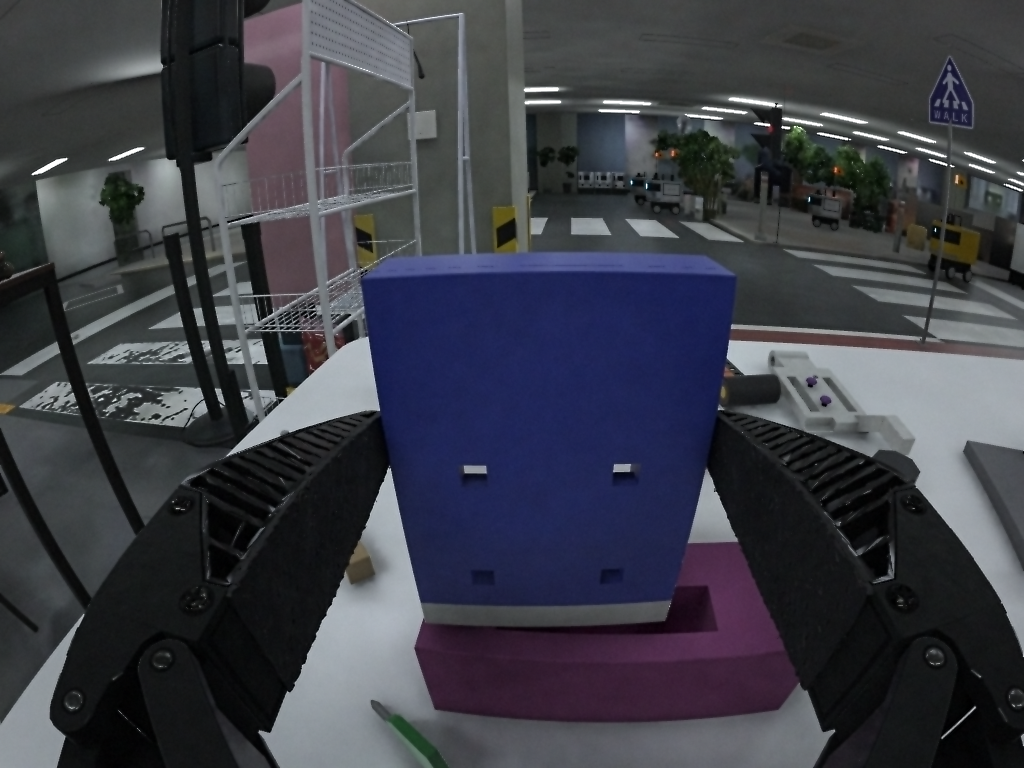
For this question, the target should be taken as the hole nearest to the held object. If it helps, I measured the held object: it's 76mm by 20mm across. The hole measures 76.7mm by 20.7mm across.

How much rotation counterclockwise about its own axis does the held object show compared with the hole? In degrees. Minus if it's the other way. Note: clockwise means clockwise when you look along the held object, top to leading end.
4

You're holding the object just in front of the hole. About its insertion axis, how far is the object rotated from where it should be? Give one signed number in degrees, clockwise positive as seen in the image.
-4°
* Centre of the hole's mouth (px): (602, 609)
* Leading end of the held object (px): (545, 602)
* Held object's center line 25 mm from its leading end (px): (547, 550)
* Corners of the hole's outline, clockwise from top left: (491, 582), (707, 585), (718, 631), (482, 628)
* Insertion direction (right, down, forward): [0.03, 0.90, 0.43]
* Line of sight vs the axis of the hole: 38 degrees
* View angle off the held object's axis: 38 degrees
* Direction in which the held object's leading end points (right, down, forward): [0.03, 0.90, 0.44]
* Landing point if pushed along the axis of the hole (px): (545, 610)
